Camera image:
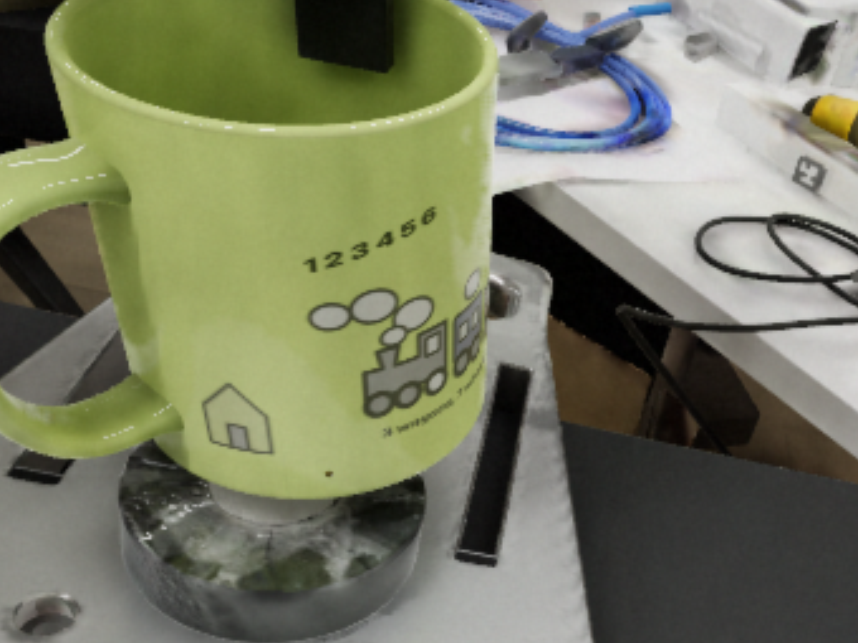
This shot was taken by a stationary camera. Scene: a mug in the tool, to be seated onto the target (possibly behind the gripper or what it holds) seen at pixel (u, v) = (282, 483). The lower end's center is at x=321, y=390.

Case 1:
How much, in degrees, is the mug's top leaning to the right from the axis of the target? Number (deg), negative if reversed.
-8.0
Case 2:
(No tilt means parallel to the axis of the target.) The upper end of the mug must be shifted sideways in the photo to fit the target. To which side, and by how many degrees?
Right, 8.0°
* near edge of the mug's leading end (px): x=314, y=502
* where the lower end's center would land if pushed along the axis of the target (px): x=318, y=420
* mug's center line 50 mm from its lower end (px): x=305, y=225
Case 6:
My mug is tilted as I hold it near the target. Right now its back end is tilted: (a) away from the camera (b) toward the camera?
b
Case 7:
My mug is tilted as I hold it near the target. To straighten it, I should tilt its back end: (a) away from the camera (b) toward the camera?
a
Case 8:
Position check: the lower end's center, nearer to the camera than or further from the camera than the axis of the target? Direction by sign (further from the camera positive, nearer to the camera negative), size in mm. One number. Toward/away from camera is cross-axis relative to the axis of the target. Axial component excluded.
+25.8
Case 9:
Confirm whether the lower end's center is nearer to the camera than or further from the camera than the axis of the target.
further
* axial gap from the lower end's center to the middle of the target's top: 10.5 mm
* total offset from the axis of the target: 26.8 mm
